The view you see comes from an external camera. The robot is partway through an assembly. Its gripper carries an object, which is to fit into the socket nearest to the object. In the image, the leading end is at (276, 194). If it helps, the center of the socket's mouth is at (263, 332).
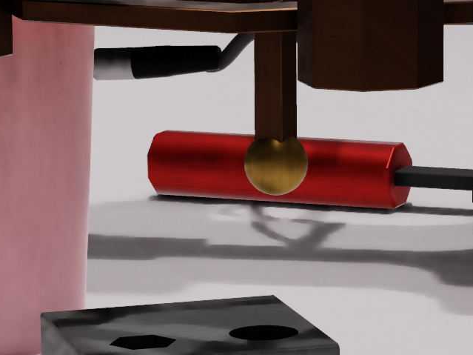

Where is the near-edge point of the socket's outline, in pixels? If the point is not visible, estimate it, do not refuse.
(263, 340)
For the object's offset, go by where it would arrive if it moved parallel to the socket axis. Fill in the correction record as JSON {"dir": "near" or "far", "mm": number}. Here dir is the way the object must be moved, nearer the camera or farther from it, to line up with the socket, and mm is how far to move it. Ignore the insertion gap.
{"dir": "far", "mm": 2.0}
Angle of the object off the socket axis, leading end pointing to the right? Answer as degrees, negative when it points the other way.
-1
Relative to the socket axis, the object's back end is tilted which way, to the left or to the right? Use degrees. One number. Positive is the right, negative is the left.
1
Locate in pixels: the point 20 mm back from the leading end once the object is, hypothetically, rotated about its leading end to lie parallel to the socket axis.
(274, 89)
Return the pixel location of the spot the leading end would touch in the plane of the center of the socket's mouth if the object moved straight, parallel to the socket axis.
(279, 334)
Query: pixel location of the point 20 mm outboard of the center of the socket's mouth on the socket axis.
(261, 229)
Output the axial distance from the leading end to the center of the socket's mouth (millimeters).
26.9
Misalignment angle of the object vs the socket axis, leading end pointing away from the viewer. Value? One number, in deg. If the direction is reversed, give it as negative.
-1
